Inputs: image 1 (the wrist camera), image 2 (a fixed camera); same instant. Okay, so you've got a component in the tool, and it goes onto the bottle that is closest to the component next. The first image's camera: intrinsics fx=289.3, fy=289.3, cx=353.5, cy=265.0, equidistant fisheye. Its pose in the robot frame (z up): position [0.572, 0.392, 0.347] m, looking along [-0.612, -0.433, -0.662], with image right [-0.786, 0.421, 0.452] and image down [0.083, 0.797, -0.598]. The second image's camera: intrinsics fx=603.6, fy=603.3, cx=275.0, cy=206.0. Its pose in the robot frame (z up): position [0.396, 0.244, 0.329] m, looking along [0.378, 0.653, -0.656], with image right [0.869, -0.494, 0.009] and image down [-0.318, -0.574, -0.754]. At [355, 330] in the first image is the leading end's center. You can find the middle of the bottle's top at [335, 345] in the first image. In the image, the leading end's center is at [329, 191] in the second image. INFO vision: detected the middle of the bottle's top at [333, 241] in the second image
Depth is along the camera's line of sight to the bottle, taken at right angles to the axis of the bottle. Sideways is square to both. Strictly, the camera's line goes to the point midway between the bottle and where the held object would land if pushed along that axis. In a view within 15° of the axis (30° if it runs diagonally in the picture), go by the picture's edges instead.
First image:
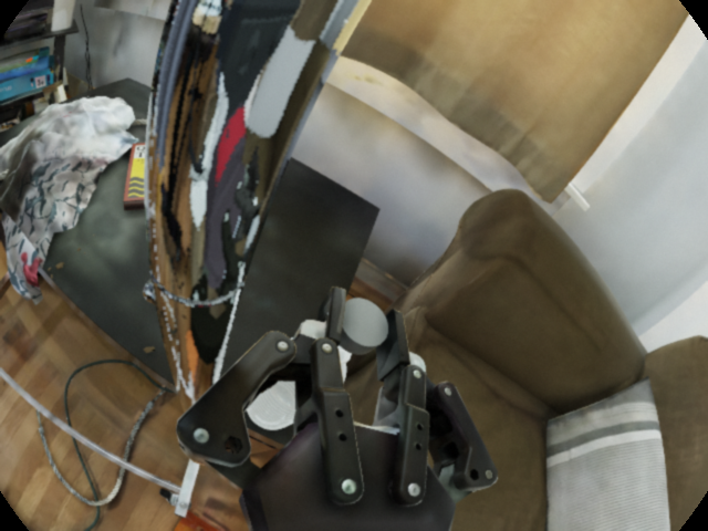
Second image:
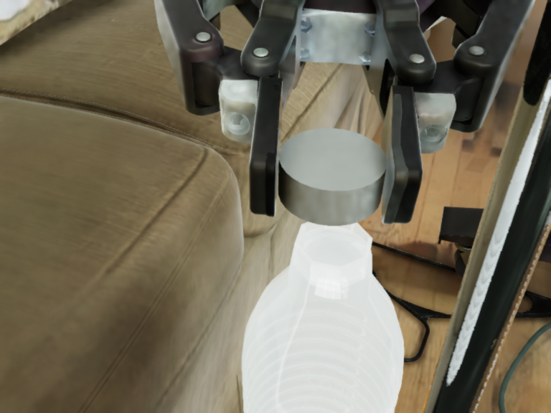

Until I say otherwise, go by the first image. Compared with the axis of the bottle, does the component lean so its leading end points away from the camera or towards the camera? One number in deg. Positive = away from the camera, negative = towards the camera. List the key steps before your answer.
Leading end at [355, 330]
10 mm back along its center line: [363, 323]
If it were straight, that would be at [363, 322]
The difference has a component of 0.3 px towards the camera
At about 1.38 px/mm, that's 0.3 / 1.38 = 0.2 mm
Its back end leans asin(0.2 / 10) = 1° that way, so its leading end points away from the camera
Answer: +1

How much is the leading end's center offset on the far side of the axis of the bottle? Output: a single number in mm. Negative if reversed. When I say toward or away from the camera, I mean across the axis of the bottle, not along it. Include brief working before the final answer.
The first image: leading end at [355, 330], bottle at [335, 345]
The second image: leading end at [329, 191], bottle at [333, 241]
Let g be the gap along the axis, d the offset away from the first image's camera, and s the offset downward in the first image
s ≈ 1.5 mm
In the first image it looks 13.9 mm out along the axis: 0.56 g + 0.83 d - 0.01 s = 13.9
In the second image it looks 14.0 mm out along the axis: 0.72 g - 0.61 d + 0.34 s = 14.0
Solving: g = 21.0 mm, d = 2.6 mm
Answer: +2.6

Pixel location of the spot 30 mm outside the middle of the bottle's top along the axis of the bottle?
[358, 324]

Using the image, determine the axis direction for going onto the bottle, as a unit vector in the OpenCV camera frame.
[-0.45, 0.60, 0.66]

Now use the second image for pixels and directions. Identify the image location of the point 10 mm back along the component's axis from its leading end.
[332, 163]

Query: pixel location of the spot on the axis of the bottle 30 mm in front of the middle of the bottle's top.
[341, 164]

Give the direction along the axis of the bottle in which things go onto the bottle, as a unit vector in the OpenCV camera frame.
[-0.01, 0.75, 0.66]

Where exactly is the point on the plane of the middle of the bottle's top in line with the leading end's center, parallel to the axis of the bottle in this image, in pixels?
[324, 243]

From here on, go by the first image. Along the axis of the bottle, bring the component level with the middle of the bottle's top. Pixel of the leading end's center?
[339, 345]
